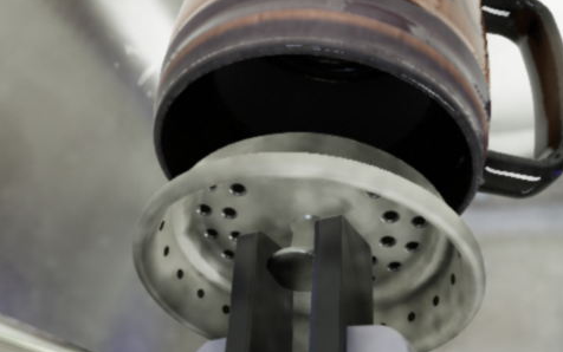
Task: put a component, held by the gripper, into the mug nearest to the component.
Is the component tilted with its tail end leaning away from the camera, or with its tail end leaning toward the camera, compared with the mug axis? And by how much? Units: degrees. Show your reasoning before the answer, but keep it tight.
If it were straight, the component would be seen about 59° from end-on
It's seen about 49° from end-on
Its tail end leans 59 - 49 = 10° toward the camera, so its leading end points away from the camera
Answer: 10 degrees toward
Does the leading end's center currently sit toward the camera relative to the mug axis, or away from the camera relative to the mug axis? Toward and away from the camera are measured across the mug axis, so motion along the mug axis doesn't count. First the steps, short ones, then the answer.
Leading end at (308, 225), mug at (308, 184)
Gap along the axis ≈ 9.3 mm
Pushed straight in, it lands at (312, 197)
Its miss has a component of 12.8 px away from the camera
Scale that way ≈ 2.09 px/mm
Offset = 12.8 / 2.09 = 6.1 mm
Answer: away
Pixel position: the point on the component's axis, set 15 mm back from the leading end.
(302, 269)
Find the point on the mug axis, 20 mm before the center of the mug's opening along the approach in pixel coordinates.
(298, 248)
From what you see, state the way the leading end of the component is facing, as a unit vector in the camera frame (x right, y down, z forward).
[0.16, -0.78, 0.60]
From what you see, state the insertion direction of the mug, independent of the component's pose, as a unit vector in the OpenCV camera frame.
[0.17, -0.88, 0.44]
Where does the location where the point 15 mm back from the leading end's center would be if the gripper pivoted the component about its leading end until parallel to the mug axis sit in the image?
(301, 274)
